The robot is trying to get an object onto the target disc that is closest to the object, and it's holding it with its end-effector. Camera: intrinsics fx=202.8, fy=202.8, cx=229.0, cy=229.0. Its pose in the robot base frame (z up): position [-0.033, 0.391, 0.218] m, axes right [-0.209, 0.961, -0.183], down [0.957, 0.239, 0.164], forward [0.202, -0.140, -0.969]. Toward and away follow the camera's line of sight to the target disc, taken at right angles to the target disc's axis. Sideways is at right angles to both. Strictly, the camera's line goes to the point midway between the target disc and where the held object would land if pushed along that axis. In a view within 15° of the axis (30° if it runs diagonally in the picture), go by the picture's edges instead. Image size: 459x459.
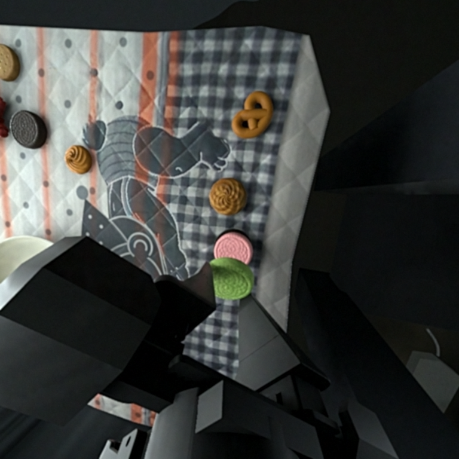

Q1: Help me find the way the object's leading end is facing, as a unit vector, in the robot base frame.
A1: [-0.41, -0.10, -0.91]

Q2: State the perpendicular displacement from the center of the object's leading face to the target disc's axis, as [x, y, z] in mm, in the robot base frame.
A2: [-6.7, -5.3, 0.0]

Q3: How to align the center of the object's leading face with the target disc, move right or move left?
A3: Left

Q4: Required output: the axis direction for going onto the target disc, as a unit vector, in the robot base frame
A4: [0.00, 0.00, -1.00]

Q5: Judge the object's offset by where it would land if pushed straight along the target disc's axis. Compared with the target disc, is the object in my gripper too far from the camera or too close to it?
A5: It's too far from the camera.

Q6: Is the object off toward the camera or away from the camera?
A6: away from the camera

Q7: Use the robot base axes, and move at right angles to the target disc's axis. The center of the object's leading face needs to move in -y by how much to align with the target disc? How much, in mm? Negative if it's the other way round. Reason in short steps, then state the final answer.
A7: Move right ≈ -6.9 mm, along [0.25, 0.97, 0.00]
Move away from the camera ≈ -5.2 mm, along [0.97, -0.25, 0.00]
y: -6.9 × 0.97 + -5.2 × -0.25 = -5.4 mm
Answer: 5.4

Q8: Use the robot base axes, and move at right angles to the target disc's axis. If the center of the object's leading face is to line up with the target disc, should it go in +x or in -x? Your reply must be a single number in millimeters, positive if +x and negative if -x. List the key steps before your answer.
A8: Move right ≈ -6.9 mm, along [0.25, 0.97, 0.00]
Move away from the camera ≈ -5.2 mm, along [0.97, -0.25, 0.00]
x: -6.9 × 0.25 + -5.2 × 0.97 = -6.8 mm
Answer: -6.8

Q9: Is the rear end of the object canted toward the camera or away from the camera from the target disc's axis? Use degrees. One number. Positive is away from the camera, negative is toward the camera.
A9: 22

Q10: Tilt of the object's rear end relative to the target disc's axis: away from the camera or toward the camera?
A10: Away

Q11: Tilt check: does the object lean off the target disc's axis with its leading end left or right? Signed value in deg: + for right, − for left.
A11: -11

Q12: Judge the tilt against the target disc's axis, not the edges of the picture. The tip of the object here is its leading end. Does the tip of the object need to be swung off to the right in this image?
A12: Yes.
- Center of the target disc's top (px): [232, 253]
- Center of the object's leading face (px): [229, 274]
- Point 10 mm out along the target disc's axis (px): [230, 256]
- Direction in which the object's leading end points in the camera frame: [0.15, -0.56, 0.81]

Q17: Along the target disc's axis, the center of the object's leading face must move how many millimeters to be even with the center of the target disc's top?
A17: Can't tell exactly at this size: about 20 to 41 mm. A closer look would settle it.
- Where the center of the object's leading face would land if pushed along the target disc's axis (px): [236, 260]
